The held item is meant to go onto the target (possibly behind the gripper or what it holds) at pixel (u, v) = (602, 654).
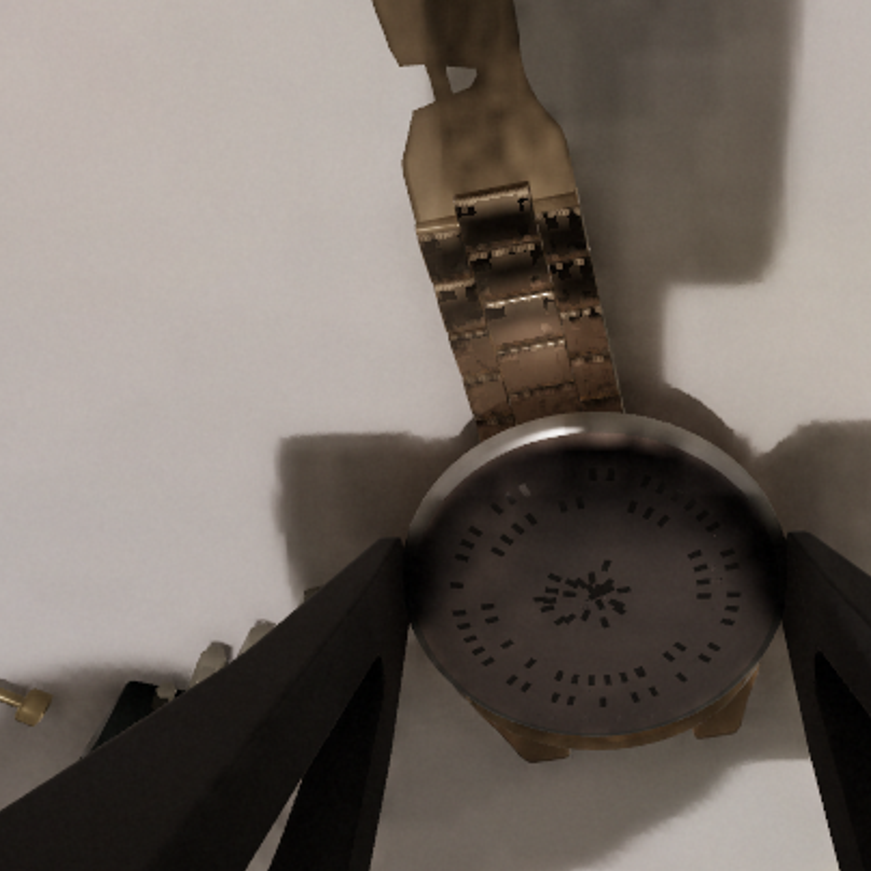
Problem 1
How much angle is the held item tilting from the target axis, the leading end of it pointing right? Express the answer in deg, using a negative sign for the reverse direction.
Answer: 0.9
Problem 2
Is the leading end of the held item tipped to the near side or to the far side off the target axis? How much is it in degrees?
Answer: 8.1° to the far side
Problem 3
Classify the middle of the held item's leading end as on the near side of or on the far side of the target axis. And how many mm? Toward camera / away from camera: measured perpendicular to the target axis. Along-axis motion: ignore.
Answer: 28.0 mm to the near side
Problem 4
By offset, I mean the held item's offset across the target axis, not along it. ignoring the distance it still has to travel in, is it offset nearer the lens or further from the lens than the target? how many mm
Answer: nearer the lens, 28.0 mm
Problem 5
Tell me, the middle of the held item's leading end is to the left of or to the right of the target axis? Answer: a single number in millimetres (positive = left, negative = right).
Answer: 0.5
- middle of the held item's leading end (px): x=594, y=580
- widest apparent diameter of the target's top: 313 px
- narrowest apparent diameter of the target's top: 212 px
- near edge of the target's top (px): x=594, y=537
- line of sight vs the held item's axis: 40.5°
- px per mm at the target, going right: 6.1
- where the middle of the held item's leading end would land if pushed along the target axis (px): x=590, y=526
